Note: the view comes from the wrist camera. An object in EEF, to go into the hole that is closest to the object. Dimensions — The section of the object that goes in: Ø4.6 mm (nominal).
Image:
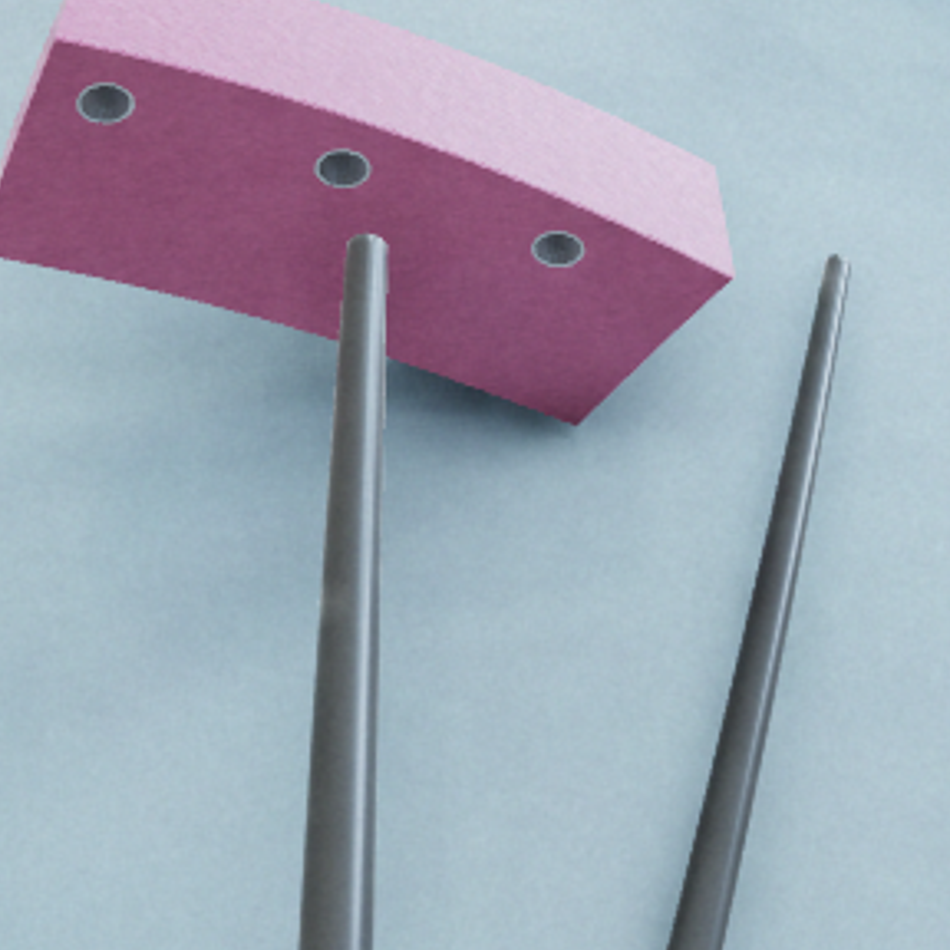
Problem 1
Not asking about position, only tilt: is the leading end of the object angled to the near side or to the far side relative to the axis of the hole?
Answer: far side
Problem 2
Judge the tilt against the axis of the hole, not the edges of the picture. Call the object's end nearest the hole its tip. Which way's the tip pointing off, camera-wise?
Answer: Away from the camera.
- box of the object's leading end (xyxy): [345, 228, 387, 258]
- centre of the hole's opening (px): (342, 169)
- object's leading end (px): (366, 243)
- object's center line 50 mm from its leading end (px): (353, 535)
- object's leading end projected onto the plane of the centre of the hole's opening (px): (370, 153)
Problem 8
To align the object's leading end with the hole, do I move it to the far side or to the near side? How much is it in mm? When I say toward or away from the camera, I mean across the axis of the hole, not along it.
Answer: far side, 3 mm
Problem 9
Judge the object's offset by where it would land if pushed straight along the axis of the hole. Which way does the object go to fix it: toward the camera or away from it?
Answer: Away from the camera, 3 mm.
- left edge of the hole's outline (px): (318, 168)
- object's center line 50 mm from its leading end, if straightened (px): (352, 560)
